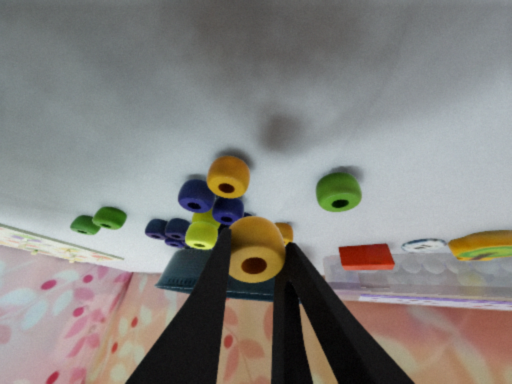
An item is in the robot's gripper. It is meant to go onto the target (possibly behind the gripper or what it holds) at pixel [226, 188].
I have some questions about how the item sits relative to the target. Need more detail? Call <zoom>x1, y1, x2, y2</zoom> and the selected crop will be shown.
<zoom>150, 120, 350, 320</zoom>
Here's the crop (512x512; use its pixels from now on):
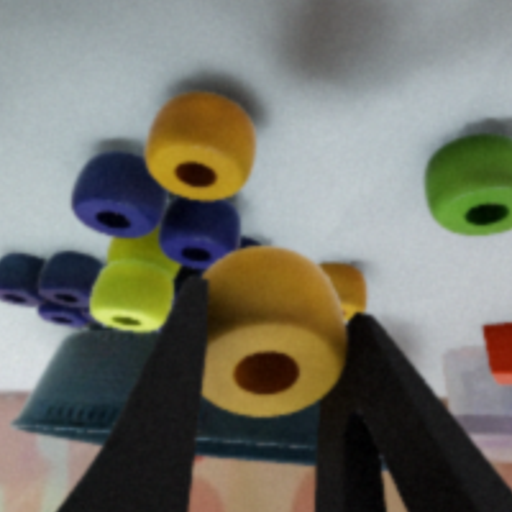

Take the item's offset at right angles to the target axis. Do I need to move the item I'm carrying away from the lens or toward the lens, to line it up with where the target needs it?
I need to move it away from the lens.

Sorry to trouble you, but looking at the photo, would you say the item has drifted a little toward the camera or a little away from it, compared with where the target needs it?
toward

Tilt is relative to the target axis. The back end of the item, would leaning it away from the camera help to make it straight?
Yes

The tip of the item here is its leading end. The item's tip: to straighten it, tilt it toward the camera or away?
Toward, by 26°.

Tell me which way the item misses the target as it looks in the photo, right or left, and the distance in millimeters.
Right, 19 millimeters

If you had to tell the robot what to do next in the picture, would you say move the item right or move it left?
I'd say move it left.
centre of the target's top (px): (195, 175)
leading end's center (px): (263, 292)
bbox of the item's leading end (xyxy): [198, 241, 327, 337]
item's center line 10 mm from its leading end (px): (265, 332)
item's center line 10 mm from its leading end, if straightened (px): (258, 344)
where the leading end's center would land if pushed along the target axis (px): (275, 169)
